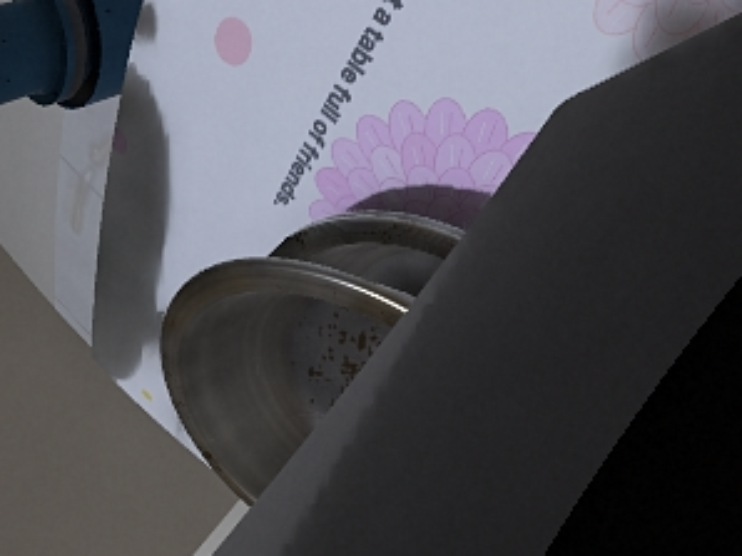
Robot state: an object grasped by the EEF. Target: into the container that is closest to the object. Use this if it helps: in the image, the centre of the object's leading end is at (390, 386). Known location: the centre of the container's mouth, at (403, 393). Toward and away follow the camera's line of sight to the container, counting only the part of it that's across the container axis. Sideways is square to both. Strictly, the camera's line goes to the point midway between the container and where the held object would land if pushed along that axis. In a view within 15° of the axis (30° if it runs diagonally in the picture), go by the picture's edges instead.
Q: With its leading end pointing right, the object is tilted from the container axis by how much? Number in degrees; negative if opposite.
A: 0

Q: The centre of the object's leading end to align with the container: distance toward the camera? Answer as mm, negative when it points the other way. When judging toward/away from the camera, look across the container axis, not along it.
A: -7.5
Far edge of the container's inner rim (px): (353, 467)
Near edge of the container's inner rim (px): (480, 275)
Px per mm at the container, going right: 2.1
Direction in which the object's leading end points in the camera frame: [0.38, -0.38, 0.85]
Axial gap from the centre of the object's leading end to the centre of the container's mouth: 7.2 mm
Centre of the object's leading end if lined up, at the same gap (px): (397, 403)
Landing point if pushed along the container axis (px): (396, 377)
